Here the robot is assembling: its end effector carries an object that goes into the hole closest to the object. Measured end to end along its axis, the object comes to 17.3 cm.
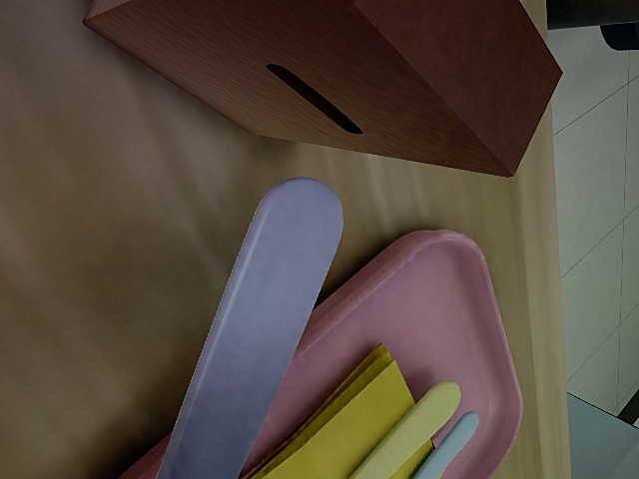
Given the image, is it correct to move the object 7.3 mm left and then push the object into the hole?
No. Tilt the object's tail end 3 degrees left and 3 degrees away from the camera, pivoting on its leading end. Then make that move, and guide it straight in.
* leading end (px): (322, 183)
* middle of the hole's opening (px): (319, 102)
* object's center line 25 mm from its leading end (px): (267, 310)
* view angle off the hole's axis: 73 degrees
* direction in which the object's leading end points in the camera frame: [0.39, -0.91, 0.10]
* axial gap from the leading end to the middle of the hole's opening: 13.4 mm
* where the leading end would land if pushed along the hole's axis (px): (354, 118)
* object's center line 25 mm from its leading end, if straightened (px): (261, 306)
